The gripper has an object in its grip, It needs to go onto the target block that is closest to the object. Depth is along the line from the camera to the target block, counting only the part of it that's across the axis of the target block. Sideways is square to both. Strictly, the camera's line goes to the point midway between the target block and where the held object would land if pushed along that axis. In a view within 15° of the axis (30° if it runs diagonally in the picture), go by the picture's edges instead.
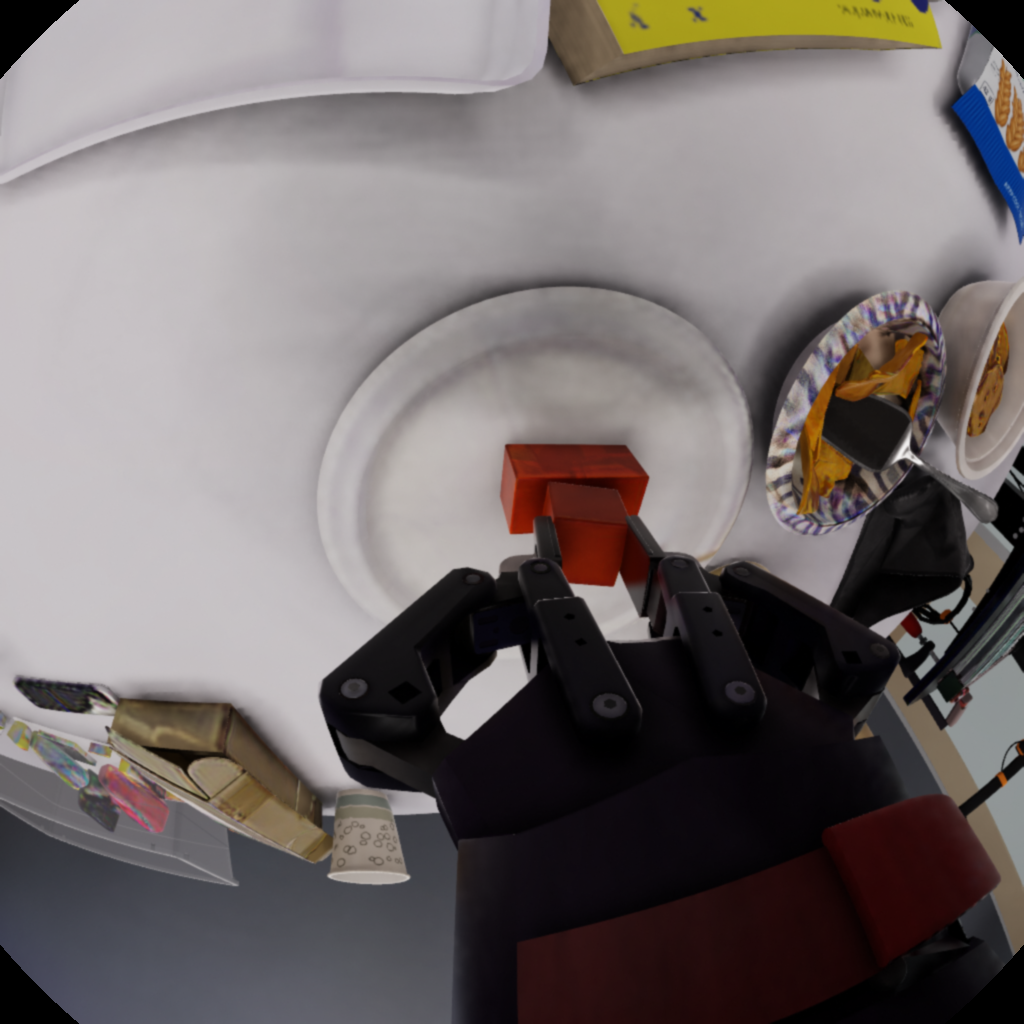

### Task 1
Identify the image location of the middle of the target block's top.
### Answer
[580, 505]
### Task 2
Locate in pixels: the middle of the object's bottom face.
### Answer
[576, 515]
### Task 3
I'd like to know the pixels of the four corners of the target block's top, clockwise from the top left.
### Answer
[516, 478], [650, 476], [634, 529], [509, 535]
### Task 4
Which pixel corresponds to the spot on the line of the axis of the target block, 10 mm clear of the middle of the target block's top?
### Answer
[587, 520]
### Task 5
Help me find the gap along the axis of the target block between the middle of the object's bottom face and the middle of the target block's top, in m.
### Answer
0.0049 m
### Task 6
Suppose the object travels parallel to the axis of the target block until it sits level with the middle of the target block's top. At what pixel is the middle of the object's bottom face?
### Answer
[573, 508]
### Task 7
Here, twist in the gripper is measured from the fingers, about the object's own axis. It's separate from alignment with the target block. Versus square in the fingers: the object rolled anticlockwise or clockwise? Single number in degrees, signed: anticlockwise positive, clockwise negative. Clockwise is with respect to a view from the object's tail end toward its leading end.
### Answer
-6.7
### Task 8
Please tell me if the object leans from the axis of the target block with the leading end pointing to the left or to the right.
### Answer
Right
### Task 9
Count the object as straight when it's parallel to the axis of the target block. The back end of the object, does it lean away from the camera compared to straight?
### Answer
No
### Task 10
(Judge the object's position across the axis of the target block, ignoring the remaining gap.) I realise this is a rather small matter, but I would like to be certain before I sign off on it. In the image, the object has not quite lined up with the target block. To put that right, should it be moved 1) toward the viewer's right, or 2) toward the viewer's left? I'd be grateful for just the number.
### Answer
1
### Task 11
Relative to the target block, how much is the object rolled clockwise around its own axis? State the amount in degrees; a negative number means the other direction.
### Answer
2.5
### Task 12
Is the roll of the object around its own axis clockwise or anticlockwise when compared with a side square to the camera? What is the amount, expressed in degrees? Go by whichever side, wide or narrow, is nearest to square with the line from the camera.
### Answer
Clockwise, 23.3°
